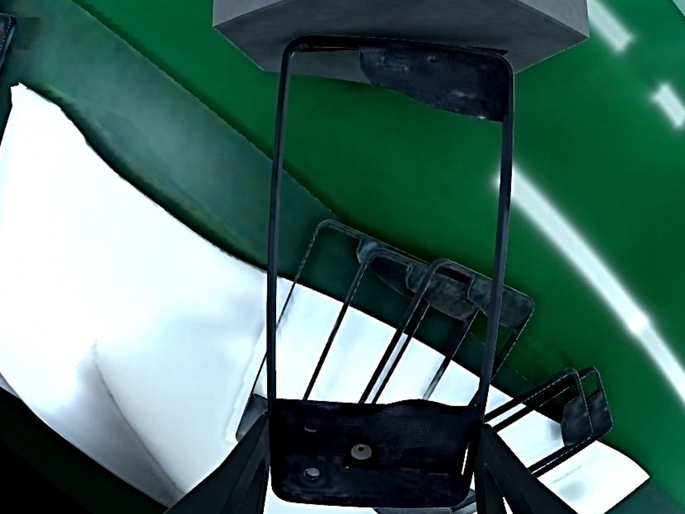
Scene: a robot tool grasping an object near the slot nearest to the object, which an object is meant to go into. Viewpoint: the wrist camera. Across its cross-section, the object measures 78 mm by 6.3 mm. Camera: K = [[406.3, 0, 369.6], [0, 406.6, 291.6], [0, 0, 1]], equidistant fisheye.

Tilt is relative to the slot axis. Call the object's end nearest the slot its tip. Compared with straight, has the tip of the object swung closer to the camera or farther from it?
farther

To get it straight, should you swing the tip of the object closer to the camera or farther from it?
closer

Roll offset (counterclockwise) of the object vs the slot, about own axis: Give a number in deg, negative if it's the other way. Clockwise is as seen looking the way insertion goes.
0

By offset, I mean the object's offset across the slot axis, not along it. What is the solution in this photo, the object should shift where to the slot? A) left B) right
A

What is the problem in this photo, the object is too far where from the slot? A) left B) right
B

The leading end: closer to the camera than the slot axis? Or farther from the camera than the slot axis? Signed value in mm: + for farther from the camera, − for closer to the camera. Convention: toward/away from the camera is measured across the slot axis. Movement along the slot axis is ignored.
-16.1

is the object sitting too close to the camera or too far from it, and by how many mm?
too close to the camera, 16.1 mm
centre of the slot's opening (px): (399, 46)
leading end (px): (401, 42)
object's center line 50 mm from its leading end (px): (393, 184)
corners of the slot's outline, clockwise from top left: (286, 45), (509, 50), (500, 57), (291, 53)
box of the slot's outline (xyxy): [286, 45, 509, 57]
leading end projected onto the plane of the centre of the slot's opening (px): (401, 33)
